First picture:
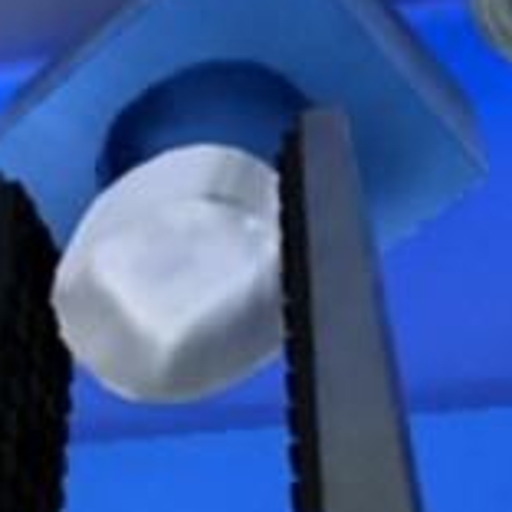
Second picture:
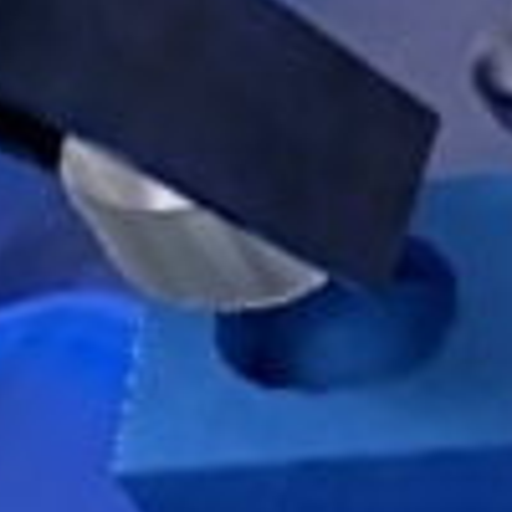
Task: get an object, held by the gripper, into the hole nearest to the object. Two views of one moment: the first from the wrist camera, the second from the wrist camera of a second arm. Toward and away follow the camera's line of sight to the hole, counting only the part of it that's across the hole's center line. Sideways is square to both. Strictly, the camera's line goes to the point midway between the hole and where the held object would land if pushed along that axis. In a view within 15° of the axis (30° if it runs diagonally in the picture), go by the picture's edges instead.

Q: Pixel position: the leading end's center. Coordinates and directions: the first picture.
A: (192, 248)
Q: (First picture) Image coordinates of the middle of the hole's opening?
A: (211, 167)
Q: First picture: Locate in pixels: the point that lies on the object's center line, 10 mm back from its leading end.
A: (181, 285)
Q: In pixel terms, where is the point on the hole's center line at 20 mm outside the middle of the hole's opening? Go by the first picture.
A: (195, 231)
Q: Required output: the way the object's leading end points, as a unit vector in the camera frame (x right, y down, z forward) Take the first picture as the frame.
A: [0.13, -0.43, 0.89]
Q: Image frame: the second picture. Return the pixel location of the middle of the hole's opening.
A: (336, 309)
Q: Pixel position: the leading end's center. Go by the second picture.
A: (246, 234)
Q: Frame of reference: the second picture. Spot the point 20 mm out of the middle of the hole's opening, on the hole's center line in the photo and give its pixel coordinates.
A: (258, 178)
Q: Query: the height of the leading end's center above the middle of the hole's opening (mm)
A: 15 mm
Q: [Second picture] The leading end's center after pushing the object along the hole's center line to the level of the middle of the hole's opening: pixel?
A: (304, 328)
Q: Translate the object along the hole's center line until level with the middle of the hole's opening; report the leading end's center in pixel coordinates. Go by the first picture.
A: (204, 200)
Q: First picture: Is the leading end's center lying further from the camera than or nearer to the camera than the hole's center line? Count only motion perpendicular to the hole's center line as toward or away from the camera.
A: Further
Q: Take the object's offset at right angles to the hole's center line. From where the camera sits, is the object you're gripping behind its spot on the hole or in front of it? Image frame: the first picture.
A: Behind
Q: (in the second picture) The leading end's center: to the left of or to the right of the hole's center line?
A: Left
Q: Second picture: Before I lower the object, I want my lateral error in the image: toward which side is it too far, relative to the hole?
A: The left.
